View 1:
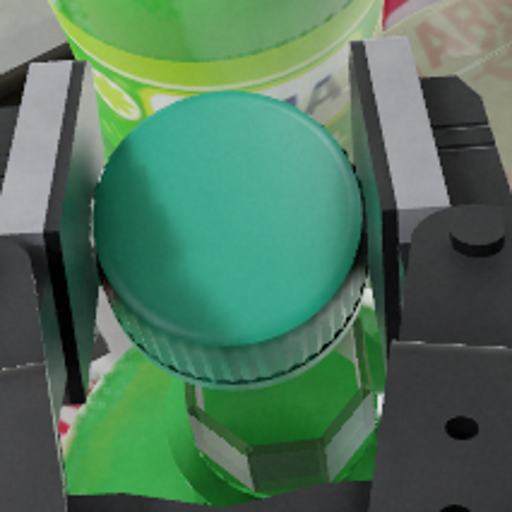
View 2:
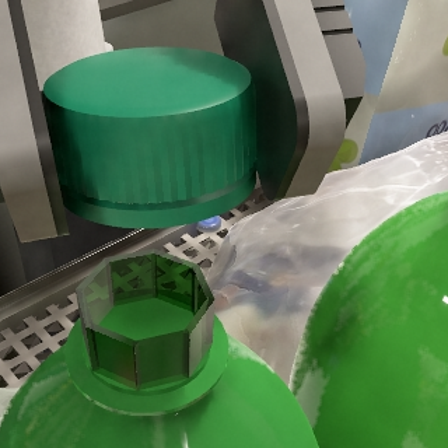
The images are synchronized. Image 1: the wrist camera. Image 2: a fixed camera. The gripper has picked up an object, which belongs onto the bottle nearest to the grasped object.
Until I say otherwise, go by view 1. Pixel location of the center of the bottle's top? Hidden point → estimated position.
(274, 364)
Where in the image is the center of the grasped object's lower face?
(235, 259)
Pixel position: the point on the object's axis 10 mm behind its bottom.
(229, 231)
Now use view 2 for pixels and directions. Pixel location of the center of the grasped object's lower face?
(157, 178)
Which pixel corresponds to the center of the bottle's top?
(145, 294)
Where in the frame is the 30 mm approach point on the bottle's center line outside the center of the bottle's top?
(137, 157)
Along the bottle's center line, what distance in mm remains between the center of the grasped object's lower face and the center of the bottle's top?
26.6 mm
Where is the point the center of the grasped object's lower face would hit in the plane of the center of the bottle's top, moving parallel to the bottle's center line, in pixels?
(161, 297)
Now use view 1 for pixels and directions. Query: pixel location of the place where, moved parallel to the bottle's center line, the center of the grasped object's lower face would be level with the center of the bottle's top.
(253, 355)
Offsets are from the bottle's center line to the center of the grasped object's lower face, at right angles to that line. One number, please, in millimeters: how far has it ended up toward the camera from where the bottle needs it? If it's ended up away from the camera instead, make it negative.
-1.8 mm
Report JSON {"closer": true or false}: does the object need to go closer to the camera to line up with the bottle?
{"closer": true}
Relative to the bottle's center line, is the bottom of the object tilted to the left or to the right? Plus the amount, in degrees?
0 deg
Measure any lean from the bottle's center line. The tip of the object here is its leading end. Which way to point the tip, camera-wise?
Toward the camera.
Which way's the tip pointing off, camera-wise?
Away from the camera.
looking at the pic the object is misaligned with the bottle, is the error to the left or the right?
to the left
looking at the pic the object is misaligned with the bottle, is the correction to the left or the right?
to the right
